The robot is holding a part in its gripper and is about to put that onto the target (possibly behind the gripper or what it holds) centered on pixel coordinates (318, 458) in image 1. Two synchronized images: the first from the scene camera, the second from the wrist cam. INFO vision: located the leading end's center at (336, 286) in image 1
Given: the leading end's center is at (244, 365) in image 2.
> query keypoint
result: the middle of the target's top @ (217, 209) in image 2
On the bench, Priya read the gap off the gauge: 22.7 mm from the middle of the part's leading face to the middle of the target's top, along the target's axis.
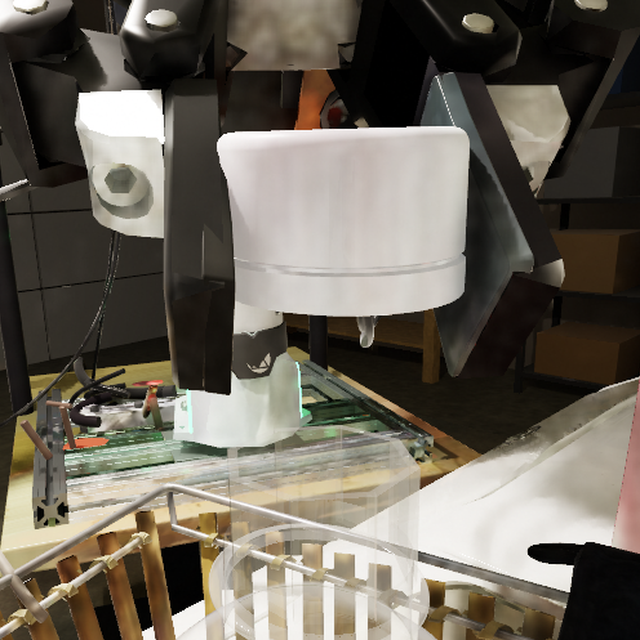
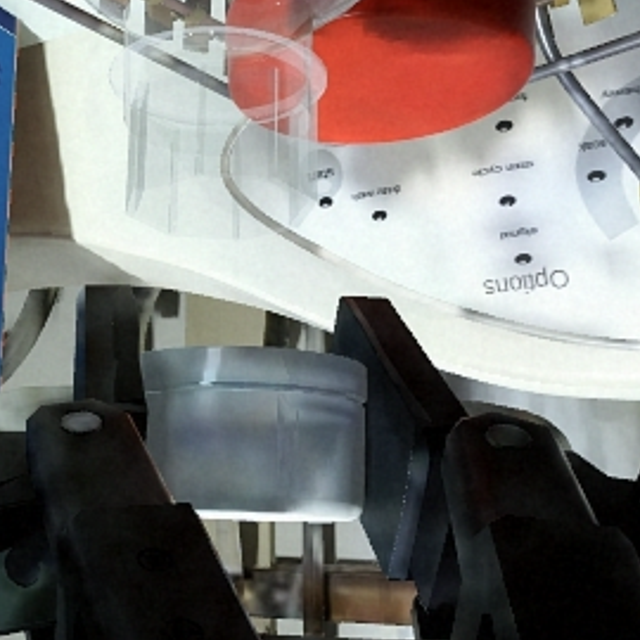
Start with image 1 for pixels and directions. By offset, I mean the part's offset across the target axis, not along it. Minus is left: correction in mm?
-2.8 mm
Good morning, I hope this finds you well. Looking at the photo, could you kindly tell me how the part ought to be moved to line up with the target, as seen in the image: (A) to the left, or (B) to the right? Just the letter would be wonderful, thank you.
A
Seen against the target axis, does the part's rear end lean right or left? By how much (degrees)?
right, 2°
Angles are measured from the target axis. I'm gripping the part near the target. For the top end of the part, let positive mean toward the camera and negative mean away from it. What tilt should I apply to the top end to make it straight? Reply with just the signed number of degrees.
-4
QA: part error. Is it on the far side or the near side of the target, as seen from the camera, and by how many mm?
Far side, 3.9 mm
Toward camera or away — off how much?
3.9 mm away from the camera.
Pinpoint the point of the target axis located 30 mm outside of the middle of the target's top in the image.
(314, 233)
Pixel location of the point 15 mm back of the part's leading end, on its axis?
(339, 167)
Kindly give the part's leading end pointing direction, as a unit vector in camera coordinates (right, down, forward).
[0.03, 0.94, 0.34]
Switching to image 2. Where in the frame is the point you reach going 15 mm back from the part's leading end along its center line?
(242, 481)
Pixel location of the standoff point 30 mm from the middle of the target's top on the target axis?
(212, 423)
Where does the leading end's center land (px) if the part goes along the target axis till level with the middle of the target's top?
(247, 202)
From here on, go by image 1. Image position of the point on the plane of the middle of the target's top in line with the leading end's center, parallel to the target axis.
(338, 447)
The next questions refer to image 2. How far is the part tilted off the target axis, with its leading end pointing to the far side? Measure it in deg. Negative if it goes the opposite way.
-4
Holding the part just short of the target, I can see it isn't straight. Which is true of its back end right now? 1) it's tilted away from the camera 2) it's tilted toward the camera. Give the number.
1
